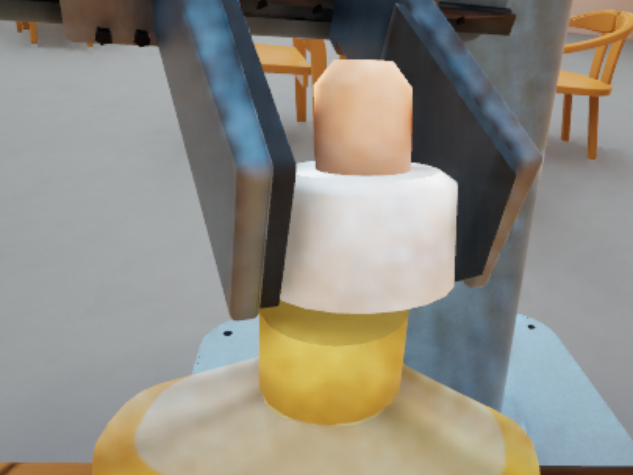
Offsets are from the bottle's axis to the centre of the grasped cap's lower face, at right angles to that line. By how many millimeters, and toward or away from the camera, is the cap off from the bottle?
1.6 mm away from the camera.
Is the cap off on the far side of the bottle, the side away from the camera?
Yes
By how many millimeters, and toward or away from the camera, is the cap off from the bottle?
1.6 mm away from the camera.
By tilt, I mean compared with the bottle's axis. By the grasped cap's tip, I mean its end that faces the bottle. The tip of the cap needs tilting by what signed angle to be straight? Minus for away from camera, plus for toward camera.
-10.4°
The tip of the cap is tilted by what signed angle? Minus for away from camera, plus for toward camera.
+10.4°
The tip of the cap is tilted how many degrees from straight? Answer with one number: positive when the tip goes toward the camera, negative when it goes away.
+10.4°
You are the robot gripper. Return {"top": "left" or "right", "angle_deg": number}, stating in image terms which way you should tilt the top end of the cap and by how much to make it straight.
{"top": "right", "angle_deg": 4.0}
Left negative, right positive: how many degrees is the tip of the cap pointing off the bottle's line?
4.0°
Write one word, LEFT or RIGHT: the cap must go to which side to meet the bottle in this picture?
LEFT
